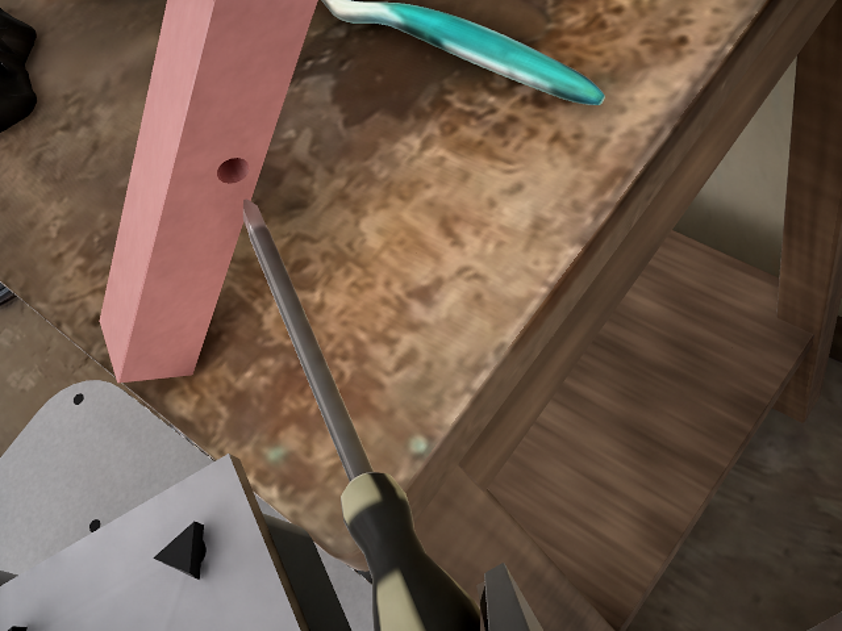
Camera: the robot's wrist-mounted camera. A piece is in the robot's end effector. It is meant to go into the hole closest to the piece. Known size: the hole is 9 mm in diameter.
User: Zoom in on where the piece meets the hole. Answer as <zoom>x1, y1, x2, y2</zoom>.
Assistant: <zoom>130, 120, 320, 310</zoom>
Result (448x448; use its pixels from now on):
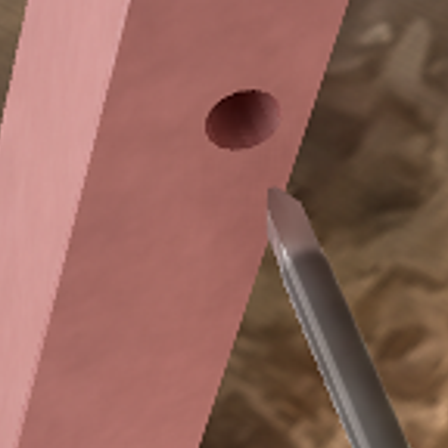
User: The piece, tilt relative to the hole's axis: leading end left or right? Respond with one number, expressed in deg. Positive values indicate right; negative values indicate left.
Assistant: 1
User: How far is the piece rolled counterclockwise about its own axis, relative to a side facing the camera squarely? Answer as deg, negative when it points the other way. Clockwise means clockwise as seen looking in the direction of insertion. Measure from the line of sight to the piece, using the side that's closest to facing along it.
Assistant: -17
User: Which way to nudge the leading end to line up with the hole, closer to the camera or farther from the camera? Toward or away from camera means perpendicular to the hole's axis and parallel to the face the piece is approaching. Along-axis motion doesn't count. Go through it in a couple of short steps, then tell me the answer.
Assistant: Leading end at (271, 190), hole at (243, 120)
Gap along the axis ≈ 8.5 mm
Pushed straight in, it lands at (249, 140)
Its miss has a component of 20.3 px farther from the camera
Scale that way ≈ 6.34 px/mm
Offset = 20.3 / 6.34 = 3.2 mm
Answer: closer
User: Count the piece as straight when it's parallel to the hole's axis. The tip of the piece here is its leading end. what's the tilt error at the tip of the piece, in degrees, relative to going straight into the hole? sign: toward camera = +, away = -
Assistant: -5°
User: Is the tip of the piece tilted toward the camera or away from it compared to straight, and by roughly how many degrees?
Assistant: Away from the camera, 5°
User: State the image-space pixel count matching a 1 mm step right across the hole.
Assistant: 8.9
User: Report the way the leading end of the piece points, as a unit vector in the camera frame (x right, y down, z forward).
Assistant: [-0.38, -0.71, 0.60]
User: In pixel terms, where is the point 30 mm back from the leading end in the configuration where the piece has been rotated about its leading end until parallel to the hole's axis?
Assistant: (358, 383)
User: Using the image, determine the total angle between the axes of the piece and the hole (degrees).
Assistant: 5°
